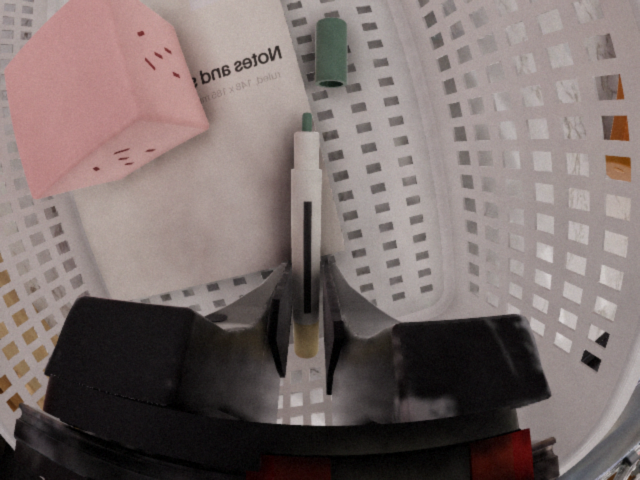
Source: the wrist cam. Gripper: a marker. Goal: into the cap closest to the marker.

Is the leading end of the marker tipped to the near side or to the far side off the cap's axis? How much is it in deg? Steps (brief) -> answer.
Leading end at (307, 112)
50 mm back along its center line: (306, 234)
If it were straight, that would be at (306, 236)
The difference has a component of 1.9 px to the far side
At about 0.55 px/mm, that's 1.9 / 0.55 = 3.5 mm
Its back end leans asin(3.5 / 50) = 4° that way, so its leading end points to the near side
So: 4 degrees to the near side
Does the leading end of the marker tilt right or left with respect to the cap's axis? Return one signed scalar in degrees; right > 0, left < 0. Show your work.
Leading end at (307, 112)
50 mm back along its center line: (306, 234)
If it were straight, that would be at (306, 236)
The difference has a component of 0.6 px left
At about 2.42 px/mm, that's 0.6 / 2.42 = 0.2 mm
Its back end leans asin(0.2 / 50) = 0° that way
So: 0
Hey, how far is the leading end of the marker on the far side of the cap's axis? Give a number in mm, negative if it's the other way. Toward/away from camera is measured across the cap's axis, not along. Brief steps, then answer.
Leading end at (307, 112), cap at (331, 84)
Gap along the axis ≈ 14.2 mm
Pushed straight in, it lands at (307, 78)
Its miss has a component of 5.5 px to the near side
Scale that way ≈ 0.64 px/mm
Offset = 5.5 / 0.64 = 8.6 mm
So: -8.6
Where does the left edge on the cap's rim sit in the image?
(318, 83)
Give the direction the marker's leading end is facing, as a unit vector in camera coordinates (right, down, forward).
[0.02, -0.95, -0.31]
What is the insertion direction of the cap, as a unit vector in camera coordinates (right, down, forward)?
[0.01, -0.97, -0.24]
